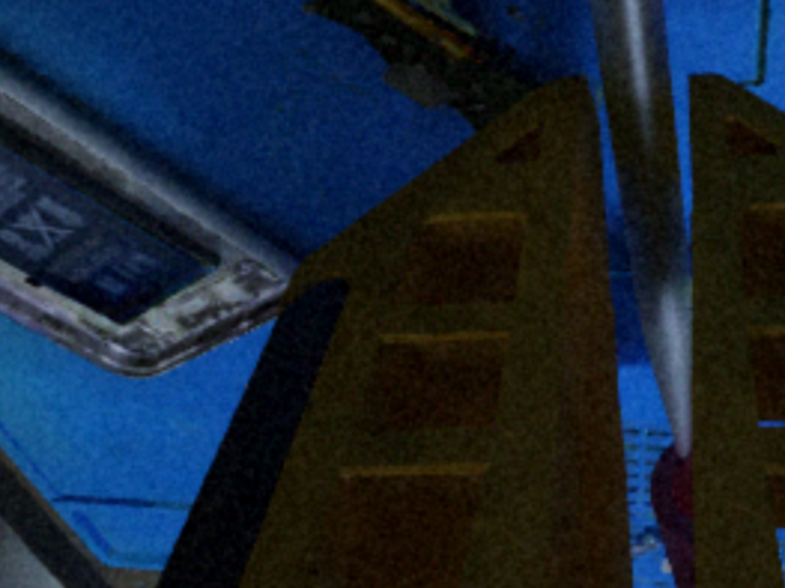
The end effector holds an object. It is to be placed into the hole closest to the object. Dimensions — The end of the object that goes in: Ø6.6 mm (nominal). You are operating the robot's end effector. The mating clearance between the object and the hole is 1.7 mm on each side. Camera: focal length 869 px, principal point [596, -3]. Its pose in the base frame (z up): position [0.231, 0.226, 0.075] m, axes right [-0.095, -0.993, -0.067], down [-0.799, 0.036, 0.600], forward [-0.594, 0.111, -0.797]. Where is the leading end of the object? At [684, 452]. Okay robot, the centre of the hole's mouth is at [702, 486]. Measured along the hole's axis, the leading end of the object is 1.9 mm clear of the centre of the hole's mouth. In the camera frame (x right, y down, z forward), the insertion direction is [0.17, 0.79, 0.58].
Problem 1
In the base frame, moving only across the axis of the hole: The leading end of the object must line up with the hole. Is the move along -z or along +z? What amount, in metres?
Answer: 0.0044 m +z

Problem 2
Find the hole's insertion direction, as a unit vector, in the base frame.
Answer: [-1.00, -0.08, 0.00]

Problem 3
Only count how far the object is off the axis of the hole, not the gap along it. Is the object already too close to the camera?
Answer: No

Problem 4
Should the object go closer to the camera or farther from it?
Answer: Closer

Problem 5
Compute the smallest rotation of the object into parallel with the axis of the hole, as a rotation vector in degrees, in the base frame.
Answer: [0, -2, 3]

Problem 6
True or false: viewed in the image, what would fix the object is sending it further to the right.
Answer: True

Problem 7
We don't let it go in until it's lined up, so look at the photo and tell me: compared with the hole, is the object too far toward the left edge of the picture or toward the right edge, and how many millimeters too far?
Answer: Toward the left edge, 1.7 mm

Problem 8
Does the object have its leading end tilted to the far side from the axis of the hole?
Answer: No

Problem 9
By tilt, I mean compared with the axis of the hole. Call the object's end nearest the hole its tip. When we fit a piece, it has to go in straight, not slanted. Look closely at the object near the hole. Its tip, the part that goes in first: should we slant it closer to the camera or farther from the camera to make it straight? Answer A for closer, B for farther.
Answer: B
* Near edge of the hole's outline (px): [709, 518]
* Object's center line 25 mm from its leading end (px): [672, 364]
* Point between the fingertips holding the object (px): [641, 100]
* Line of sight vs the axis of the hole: 24°
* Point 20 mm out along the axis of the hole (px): [688, 423]
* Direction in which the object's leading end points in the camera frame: [0.12, 0.82, 0.56]
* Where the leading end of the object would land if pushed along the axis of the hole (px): [685, 458]
